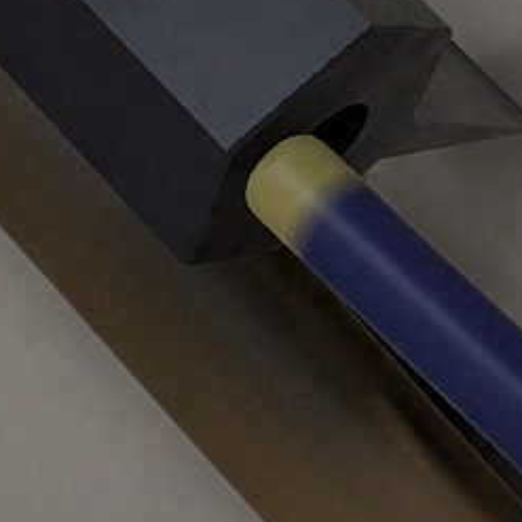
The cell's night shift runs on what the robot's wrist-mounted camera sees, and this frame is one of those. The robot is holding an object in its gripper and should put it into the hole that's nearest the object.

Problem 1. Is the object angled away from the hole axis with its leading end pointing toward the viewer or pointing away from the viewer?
Away
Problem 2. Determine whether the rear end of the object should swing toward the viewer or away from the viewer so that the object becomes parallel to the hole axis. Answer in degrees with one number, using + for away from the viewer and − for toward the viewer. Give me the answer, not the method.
5
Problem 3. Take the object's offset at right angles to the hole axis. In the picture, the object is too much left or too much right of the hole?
Too much left
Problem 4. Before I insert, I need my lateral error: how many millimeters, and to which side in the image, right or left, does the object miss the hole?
4 mm, left
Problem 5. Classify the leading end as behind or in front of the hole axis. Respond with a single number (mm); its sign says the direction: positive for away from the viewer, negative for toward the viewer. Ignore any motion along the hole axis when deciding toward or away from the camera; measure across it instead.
-10
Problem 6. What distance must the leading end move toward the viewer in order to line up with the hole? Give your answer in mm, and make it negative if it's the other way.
-10
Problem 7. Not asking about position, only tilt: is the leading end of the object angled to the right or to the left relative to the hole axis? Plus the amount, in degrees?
Left, 3°
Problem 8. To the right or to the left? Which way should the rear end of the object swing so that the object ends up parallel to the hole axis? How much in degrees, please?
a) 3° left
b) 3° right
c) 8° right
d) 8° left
a
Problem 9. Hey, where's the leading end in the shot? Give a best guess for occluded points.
(276,166)
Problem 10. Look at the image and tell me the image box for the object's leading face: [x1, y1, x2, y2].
[239, 128, 312, 204]
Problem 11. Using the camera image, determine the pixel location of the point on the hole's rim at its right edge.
(367,105)
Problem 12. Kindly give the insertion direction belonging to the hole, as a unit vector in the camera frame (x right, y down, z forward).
[-0.68, -0.67, 0.28]
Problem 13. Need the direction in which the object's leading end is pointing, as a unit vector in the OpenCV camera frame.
[-0.70, -0.62, 0.37]
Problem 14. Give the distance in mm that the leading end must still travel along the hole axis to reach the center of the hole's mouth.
2 mm
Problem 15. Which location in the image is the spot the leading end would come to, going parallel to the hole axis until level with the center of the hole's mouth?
(263,152)
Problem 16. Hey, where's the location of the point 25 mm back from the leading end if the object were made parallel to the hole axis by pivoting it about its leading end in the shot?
(488,387)
